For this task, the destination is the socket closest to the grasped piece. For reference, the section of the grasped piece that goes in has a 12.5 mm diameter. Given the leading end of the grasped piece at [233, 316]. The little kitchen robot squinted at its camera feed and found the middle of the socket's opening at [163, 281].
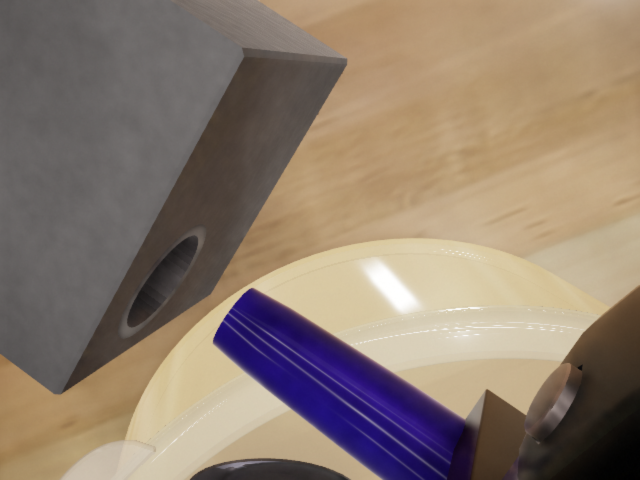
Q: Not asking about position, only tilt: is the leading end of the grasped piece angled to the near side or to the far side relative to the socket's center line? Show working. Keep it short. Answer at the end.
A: If it were straight, the grasped piece would be seen about 82° from end-on
It's seen about 79° from end-on
Its tail end leans 82 - 79 = 3° to the near side, so its leading end points to the far side
Answer: Far side
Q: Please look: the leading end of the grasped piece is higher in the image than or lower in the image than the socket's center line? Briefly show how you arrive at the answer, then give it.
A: Leading end at [233, 316], socket at [163, 281]
Gap along the axis ≈ 11.5 mm
Pushed straight in, it lands at [166, 268]
Its miss has a component of 12.2 px toward the top of the picture
Scale that way ≈ 7.23 px/mm
Offset = 12.2 / 7.23 = 1.7 mm
Answer: Higher
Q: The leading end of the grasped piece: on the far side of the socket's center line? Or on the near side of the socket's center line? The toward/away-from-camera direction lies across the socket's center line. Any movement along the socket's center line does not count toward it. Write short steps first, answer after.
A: Leading end at [233, 316], socket at [163, 281]
Gap along the axis ≈ 11.5 mm
Pushed straight in, it lands at [166, 268]
Its miss has a component of 5.7 px to the near side
Scale that way ≈ 1.77 px/mm
Offset = 5.7 / 1.77 = 3.2 mm
Answer: Near side
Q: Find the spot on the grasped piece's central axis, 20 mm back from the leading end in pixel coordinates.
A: [355, 401]
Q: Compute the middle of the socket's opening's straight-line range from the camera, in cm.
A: 11.1 cm
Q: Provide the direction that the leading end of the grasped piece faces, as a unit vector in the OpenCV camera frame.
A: [-0.82, -0.55, 0.15]
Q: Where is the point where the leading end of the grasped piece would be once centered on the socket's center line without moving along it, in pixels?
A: [229, 328]
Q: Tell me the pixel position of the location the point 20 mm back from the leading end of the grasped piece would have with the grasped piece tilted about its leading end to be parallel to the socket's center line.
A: [354, 402]
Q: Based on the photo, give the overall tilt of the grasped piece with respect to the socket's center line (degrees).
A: 3
